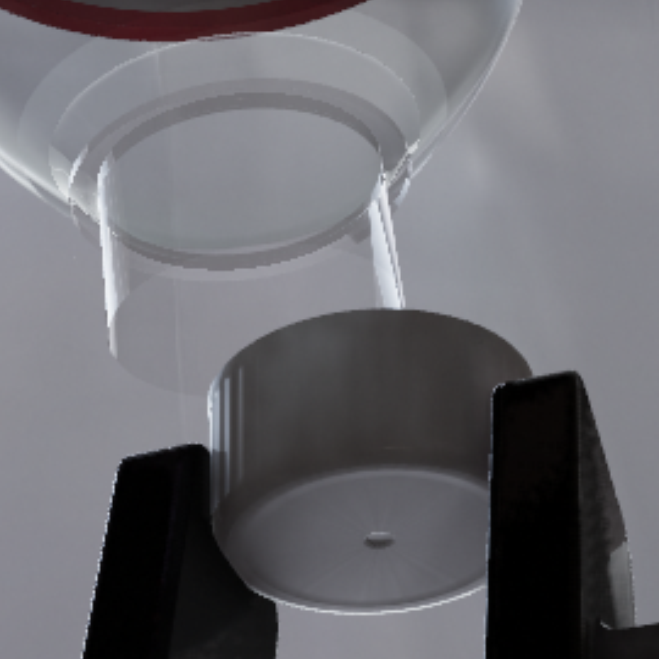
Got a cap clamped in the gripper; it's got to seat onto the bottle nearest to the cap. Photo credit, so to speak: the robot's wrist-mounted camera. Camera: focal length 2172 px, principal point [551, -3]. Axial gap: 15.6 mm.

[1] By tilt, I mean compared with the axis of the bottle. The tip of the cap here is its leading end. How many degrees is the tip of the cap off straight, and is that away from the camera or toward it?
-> 4°, away from the camera

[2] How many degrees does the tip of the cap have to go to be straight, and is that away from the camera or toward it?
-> 4°, toward the camera

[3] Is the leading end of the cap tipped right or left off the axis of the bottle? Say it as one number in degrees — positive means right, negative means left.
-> 5

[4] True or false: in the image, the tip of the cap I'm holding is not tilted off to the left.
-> True

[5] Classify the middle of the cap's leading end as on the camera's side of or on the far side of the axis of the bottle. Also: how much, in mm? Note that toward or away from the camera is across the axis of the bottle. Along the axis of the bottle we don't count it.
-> far side, 10.4 mm

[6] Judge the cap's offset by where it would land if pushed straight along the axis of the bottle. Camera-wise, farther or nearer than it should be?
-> Farther

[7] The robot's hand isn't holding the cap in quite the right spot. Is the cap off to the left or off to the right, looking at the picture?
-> It's off to the right.

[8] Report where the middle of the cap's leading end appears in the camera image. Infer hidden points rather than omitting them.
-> [372, 402]

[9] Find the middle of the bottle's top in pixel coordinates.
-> [243, 194]

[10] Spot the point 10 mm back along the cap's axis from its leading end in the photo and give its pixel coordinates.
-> [377, 508]

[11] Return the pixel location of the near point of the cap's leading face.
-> [364, 309]

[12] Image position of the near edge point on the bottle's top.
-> [226, 92]

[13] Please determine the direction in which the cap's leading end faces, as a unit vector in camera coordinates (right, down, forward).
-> [-0.10, -0.73, 0.67]

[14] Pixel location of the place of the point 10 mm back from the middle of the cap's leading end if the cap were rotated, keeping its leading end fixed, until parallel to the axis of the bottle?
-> [388, 511]

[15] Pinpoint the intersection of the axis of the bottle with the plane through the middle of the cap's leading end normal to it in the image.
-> [261, 355]

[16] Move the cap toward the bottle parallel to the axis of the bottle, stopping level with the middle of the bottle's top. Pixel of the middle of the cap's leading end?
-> [350, 247]

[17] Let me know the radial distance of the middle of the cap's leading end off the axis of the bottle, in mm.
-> 13.5 mm
